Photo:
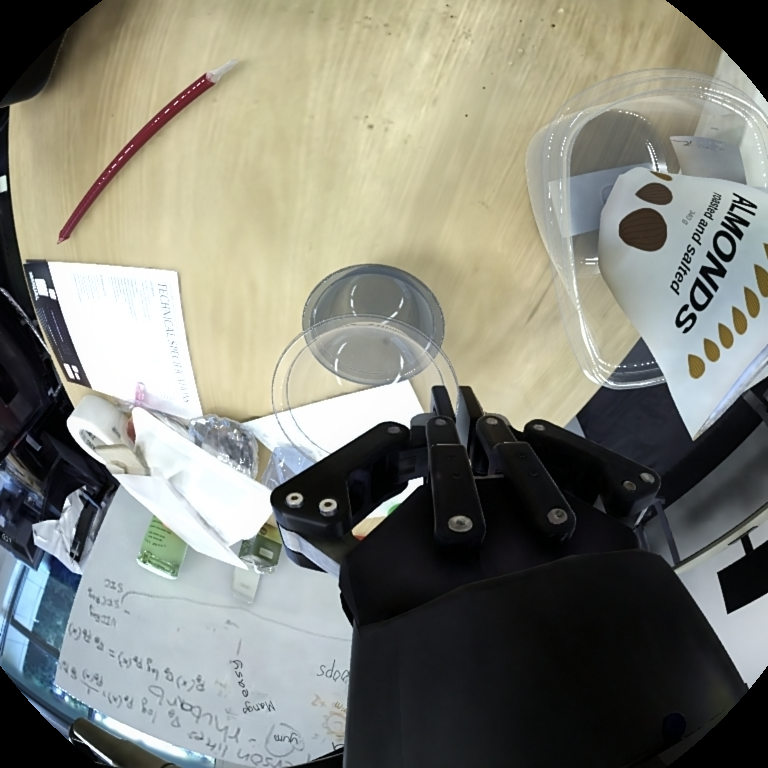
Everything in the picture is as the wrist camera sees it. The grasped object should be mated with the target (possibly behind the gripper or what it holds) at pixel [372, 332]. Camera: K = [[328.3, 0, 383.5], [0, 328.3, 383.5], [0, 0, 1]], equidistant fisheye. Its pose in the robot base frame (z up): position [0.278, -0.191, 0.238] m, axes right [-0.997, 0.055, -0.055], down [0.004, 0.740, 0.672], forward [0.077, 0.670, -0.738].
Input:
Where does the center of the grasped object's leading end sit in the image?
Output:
(370, 364)
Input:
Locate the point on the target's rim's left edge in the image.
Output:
(309, 324)
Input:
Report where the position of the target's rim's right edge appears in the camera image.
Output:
(434, 342)
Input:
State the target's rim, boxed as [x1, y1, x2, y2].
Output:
[309, 274, 435, 380]
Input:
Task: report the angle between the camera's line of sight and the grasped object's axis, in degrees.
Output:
24.7°
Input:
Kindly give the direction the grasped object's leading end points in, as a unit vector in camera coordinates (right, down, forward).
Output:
[0.03, -0.47, 0.88]
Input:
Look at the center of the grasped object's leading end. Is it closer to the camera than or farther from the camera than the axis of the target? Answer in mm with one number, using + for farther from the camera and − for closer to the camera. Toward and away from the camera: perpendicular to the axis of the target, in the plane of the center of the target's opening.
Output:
+11.7
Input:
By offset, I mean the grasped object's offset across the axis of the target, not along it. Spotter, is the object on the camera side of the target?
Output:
No
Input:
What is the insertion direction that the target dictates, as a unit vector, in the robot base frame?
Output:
[0.00, 0.00, -1.00]
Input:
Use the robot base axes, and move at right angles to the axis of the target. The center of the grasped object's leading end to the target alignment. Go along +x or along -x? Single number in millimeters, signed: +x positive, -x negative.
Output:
-0.6
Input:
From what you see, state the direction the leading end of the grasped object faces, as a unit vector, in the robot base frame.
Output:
[0.04, 0.25, -0.97]
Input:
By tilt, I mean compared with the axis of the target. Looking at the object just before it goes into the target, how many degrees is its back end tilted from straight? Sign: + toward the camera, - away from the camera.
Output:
+14.6°
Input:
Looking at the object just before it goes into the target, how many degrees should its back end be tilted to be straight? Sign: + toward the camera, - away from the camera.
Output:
-14.6°
